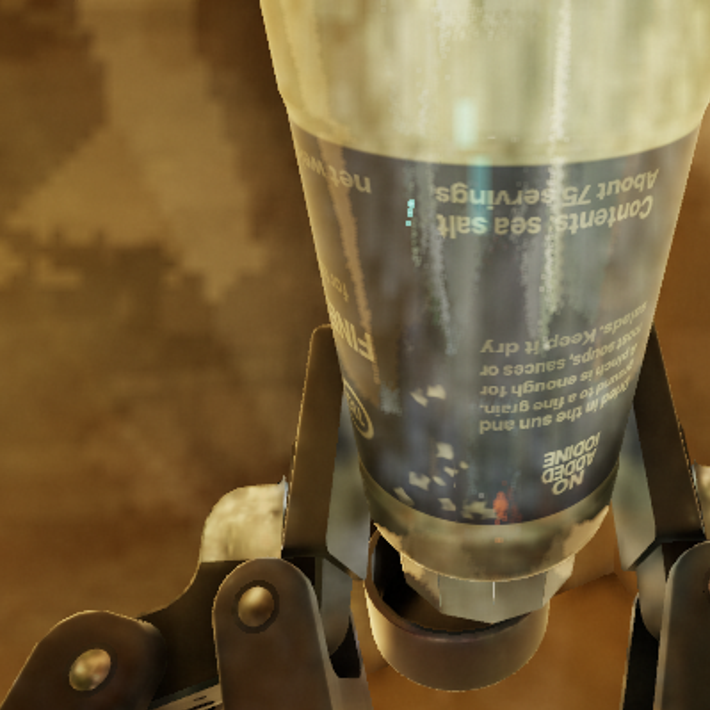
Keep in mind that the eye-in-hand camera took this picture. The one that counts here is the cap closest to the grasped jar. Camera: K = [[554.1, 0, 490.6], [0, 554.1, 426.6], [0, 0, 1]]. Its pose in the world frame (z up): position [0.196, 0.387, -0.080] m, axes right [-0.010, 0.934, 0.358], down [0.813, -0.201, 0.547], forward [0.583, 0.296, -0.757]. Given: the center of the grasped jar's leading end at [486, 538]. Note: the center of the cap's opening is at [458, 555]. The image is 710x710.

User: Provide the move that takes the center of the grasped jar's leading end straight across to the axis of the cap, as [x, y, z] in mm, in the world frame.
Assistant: [0.0, -4.7, -5.9]
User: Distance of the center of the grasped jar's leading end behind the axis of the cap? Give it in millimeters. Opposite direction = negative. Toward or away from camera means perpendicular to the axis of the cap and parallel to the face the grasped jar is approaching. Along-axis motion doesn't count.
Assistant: -4
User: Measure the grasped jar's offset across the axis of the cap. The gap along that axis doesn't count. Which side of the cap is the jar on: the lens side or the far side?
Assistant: the lens side
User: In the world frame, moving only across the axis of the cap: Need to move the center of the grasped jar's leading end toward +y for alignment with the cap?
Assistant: no
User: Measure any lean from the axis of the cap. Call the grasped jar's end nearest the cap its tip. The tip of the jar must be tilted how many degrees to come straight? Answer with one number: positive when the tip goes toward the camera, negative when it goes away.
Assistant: +8°
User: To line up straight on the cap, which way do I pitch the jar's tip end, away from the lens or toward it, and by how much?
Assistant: Toward the lens, 8°
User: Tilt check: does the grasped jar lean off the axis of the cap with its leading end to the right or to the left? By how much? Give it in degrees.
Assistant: 0°
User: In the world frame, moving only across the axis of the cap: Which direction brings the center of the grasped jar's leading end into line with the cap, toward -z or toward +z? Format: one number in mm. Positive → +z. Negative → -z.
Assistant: -6
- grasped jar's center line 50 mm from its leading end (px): [488, 345]
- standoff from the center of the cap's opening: 10 mm
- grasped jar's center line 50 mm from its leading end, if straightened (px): [488, 322]
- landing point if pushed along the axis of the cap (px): [486, 568]
